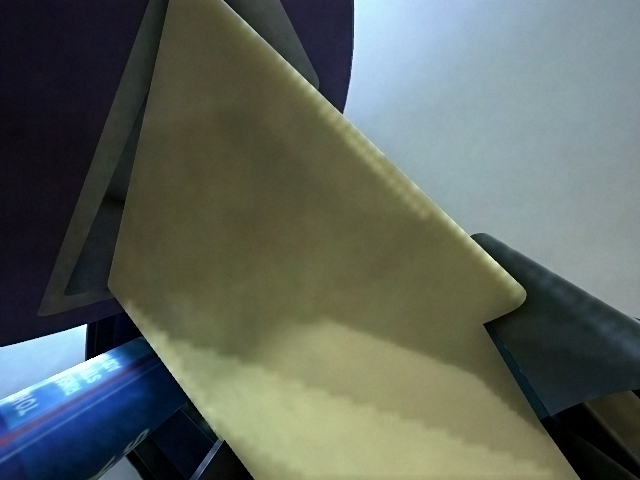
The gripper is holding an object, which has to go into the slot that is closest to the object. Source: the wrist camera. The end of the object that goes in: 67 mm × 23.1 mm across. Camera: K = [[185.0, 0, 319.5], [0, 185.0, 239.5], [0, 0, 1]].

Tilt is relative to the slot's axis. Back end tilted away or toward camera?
away
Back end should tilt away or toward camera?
toward
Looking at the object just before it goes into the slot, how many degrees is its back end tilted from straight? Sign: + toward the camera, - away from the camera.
-2°
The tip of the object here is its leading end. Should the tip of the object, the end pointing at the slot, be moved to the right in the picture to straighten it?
Yes
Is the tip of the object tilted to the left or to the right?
The tip is tilted to the left.
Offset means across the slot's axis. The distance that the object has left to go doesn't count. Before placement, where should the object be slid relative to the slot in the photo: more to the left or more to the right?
It should be slid more to the left.
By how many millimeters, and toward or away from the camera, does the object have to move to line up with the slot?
3 mm away from the camera.
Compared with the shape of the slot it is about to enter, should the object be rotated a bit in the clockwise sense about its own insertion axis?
Yes
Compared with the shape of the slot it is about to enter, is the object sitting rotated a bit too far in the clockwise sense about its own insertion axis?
No
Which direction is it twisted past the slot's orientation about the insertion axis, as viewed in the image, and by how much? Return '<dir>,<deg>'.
counterclockwise,8
